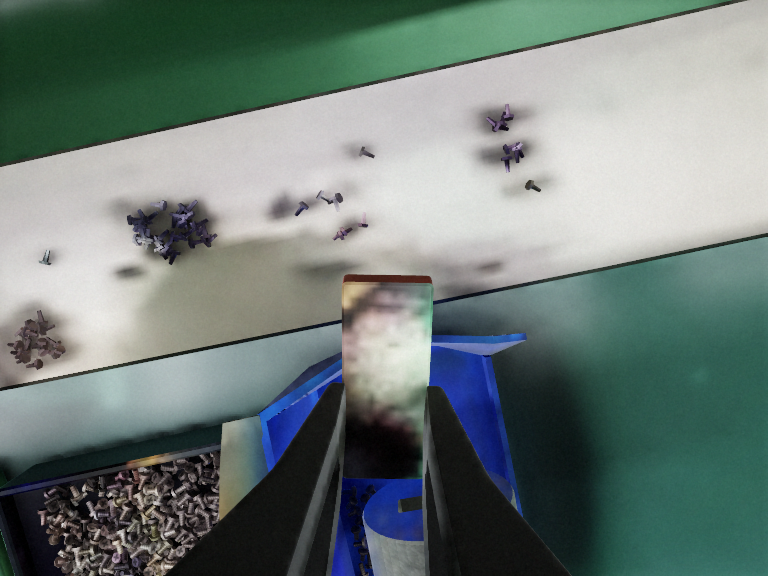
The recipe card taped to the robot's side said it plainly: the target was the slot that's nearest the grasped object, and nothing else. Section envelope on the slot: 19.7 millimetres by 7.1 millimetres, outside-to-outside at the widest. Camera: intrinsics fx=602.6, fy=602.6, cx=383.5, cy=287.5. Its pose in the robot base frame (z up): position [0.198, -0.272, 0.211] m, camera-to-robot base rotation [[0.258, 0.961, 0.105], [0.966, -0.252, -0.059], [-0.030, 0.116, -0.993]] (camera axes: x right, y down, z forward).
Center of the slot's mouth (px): (437, 499)
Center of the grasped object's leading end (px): (383, 472)
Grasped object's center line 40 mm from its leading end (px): (387, 310)
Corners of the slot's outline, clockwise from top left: (397, 499), (474, 486), (478, 499), (398, 513)
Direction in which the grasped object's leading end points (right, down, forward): [-0.02, 0.95, 0.33]
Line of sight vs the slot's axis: 64°
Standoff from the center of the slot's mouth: 13 mm
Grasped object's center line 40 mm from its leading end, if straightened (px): (350, 303)
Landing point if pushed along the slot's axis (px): (393, 525)
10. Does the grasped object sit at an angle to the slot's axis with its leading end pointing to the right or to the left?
Left
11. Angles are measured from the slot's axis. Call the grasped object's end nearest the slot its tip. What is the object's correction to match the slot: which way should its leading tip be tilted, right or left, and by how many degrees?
Right, 11 degrees
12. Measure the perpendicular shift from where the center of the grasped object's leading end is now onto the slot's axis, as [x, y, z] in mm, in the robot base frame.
[0.8, 10.8, -9.0]
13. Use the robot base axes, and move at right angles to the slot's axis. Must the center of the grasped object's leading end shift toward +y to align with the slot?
Yes
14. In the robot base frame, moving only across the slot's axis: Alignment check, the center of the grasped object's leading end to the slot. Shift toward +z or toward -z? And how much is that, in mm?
-z, 9 mm
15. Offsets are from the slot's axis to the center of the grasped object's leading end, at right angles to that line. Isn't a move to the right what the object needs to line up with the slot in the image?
Yes
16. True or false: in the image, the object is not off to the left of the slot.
False
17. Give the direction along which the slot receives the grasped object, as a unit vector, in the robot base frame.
[1.00, -0.07, 0.00]
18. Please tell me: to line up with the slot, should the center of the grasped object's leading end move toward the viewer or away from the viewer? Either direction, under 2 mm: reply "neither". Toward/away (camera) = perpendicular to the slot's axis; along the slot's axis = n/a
Away
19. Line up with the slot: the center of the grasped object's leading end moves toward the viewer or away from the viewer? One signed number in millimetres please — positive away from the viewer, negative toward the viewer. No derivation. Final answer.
8
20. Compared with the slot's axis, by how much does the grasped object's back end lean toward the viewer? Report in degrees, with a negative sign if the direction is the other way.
13
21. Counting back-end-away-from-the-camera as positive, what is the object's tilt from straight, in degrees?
-13 degrees
